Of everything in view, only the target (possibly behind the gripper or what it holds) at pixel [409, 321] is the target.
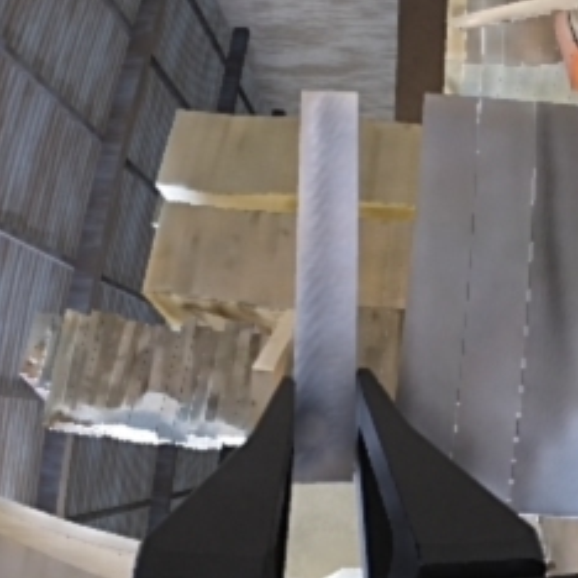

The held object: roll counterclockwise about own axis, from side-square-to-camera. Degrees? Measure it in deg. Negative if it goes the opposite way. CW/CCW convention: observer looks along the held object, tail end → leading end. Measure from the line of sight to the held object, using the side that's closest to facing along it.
7
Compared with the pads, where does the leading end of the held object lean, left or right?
right
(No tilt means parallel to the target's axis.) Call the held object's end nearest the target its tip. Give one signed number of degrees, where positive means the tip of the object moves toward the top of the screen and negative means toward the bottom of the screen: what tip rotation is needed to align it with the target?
-5
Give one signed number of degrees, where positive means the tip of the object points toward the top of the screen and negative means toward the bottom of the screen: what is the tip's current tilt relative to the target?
5
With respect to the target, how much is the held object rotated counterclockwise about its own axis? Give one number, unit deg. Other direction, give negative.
-3
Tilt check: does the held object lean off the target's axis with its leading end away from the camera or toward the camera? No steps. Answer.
away
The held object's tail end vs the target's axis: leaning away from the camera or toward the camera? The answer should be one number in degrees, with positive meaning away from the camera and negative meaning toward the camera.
-11
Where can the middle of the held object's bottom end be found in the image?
(343, 300)
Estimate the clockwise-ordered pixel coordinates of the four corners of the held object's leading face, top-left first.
(357, 84), (353, 483), (332, 446), (336, 191)
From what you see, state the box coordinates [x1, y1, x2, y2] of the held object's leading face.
[332, 84, 357, 483]
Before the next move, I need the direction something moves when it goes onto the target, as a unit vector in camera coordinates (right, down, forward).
[0.98, 0.08, -0.18]
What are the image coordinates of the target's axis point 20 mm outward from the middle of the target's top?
(345, 315)
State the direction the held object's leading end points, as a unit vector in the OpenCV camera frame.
[1.00, 0.03, 0.02]
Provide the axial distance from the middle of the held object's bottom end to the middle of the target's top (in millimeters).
21.4 mm
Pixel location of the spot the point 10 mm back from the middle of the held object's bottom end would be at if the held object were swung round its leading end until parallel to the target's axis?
(312, 297)
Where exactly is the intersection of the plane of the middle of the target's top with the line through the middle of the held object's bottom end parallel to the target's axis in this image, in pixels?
(410, 306)
